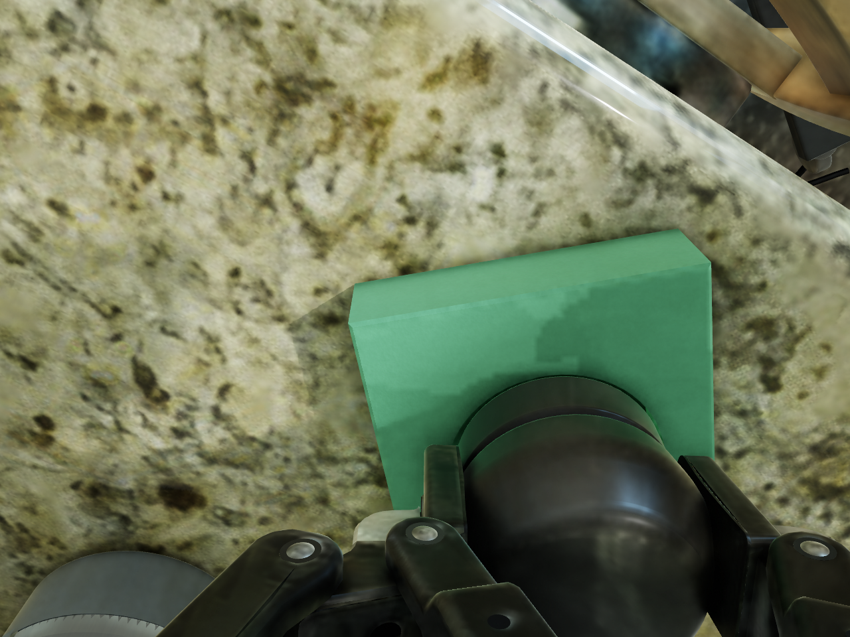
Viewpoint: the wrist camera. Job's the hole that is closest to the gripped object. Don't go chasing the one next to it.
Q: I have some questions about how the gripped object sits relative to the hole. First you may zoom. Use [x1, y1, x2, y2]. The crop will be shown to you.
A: [250, 117, 770, 637]
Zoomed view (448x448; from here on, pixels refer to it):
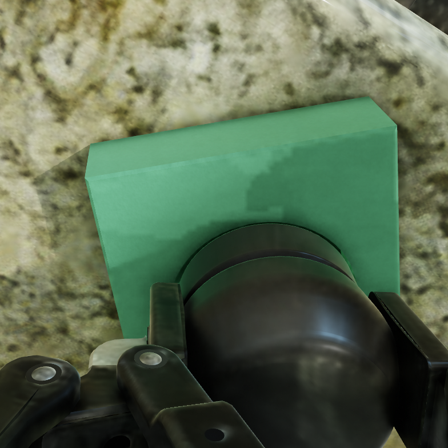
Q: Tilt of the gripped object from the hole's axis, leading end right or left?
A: right
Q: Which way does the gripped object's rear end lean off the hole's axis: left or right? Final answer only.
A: left
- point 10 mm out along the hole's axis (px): (269, 327)
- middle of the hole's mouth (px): (263, 304)
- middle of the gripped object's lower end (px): (264, 299)
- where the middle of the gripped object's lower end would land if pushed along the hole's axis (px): (259, 280)
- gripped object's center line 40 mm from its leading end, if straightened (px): (297, 413)
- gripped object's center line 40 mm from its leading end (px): (291, 414)
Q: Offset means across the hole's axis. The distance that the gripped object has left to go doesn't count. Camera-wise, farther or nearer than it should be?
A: Nearer
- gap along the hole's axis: 9.1 mm
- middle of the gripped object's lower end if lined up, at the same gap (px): (269, 324)
